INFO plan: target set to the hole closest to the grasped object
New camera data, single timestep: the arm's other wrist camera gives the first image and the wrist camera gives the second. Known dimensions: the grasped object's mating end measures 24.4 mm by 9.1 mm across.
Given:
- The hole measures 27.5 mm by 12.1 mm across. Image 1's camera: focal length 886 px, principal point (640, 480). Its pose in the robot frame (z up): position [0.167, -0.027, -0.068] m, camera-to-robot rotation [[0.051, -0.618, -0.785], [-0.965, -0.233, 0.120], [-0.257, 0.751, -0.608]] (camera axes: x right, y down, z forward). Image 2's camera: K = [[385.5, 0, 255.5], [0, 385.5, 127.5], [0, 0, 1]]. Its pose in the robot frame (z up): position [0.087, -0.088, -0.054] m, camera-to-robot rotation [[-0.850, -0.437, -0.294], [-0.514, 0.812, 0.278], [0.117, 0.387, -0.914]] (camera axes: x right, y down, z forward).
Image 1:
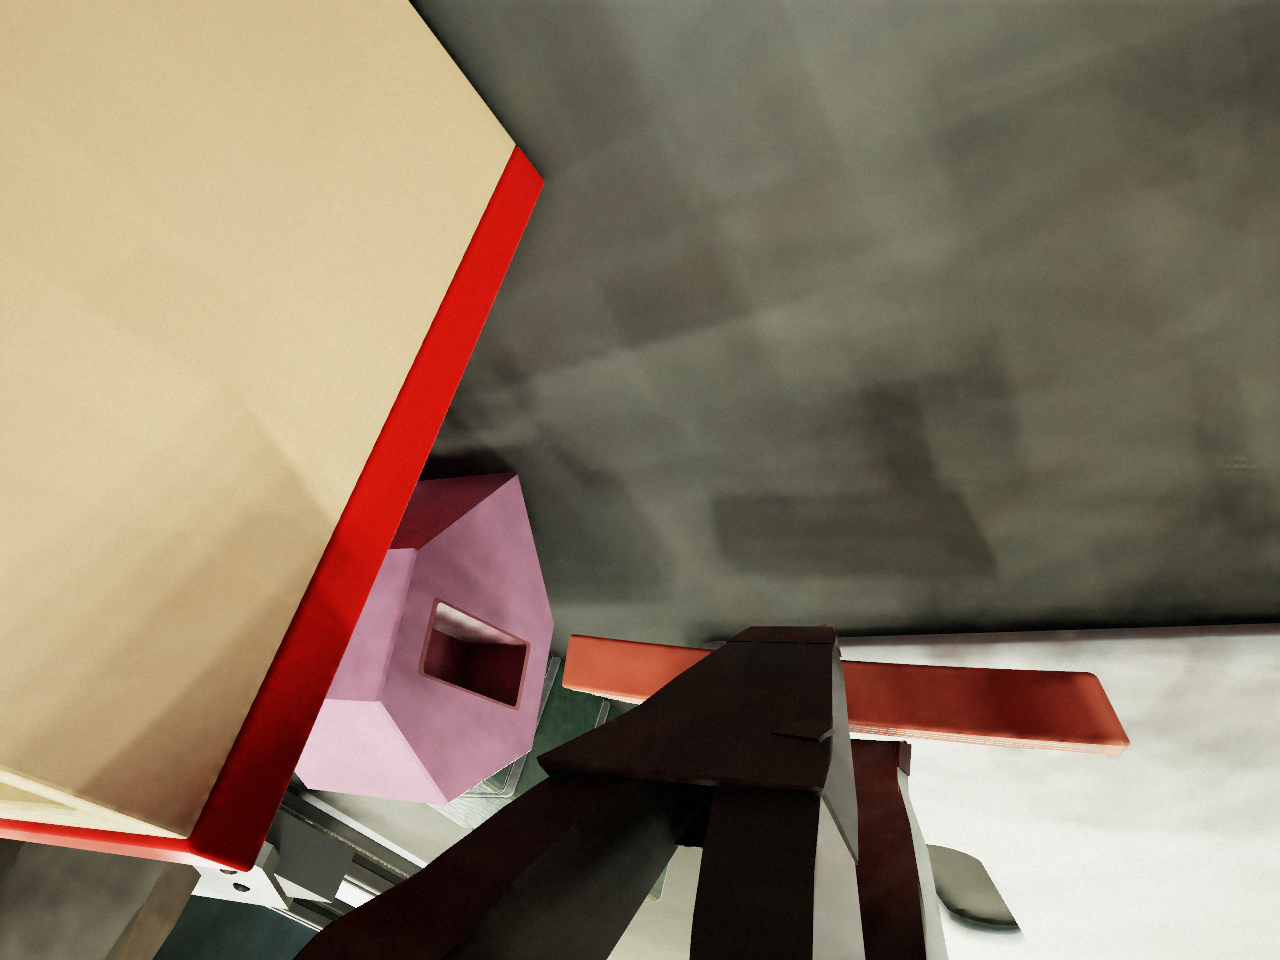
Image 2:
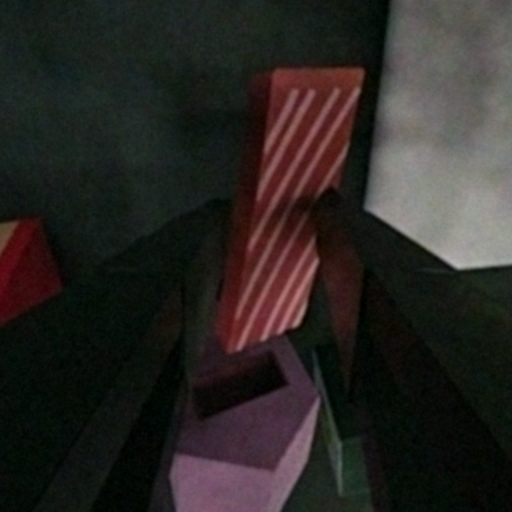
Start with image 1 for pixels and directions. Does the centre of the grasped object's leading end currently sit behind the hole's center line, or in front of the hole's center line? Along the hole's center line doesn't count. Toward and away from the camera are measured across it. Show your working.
Image 1: leading end at (597, 669), hole at (479, 657)
Image 2: leading end at (258, 327), hole at (239, 382)
Let g be the gap along the axis, d the offset away from image 1's camera, and s the offset downward in image 1
s ≈ 1.5 mm
In image 1 it looks 20.1 mm out along the axis: 0.79 g + 0.62 d = 20.1
In image 2 it looks 4.4 mm across the axis (right is positive): 0.78 d + 0.63 s = 4.4
Solving: g = 22.0 mm, d = 4.4 mm
Final answer: Behind
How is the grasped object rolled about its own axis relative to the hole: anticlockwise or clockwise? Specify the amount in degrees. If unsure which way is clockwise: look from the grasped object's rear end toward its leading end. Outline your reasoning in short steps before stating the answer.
Across its leading end, its midline runs from (594, 695) to (601, 644)
Matched to the hole, that would run from (592, 694) to (602, 645)
So it's rolled about 6° anticlockwise
Final answer: 6° anticlockwise
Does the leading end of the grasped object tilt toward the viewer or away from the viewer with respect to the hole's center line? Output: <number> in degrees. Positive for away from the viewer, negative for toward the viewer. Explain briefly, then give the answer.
If it were straight, the grasped object would be seen about 59° from end-on
It's seen about 62° from end-on
Its rear end leans 62 - 59 = 3° away from the viewer, so its leading end points toward the viewer
Final answer: -3
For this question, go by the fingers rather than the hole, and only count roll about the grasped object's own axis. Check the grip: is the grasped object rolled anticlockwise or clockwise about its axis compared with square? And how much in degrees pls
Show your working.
Across its leading end, its midline runs from (594, 695) to (601, 644)
Square in the fingers, that would run from (588, 689) to (606, 650)
So it's rolled about 33° anticlockwise
Final answer: 33° anticlockwise
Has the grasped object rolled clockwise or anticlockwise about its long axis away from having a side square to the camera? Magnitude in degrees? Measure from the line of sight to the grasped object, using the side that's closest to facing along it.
5° clockwise
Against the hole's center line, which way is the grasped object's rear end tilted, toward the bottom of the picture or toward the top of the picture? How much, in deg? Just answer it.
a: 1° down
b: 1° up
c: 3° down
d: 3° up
c
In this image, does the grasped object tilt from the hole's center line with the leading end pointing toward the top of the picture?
Yes
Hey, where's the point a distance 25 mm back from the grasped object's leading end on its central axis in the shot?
(735, 683)
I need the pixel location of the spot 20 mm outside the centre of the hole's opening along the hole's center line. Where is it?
(573, 659)
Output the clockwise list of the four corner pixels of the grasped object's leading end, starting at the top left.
(566, 632), (631, 654), (625, 702), (558, 687)
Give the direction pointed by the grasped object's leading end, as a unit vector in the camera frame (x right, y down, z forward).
[-0.90, 0.01, 0.44]
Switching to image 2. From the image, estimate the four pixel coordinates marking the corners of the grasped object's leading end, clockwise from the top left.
(214, 330), (284, 303), (300, 325), (227, 356)
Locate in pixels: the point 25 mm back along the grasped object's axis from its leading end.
(271, 261)
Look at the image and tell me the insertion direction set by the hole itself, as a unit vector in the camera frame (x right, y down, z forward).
[-0.07, 0.92, 0.38]
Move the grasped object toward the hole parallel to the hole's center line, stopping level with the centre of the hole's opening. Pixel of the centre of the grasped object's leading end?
(253, 378)
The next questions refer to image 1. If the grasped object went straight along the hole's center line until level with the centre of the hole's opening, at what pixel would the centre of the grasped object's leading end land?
(493, 666)
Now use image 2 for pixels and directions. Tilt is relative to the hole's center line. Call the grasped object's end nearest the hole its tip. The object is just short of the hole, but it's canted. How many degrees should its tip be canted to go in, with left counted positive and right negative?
-4°
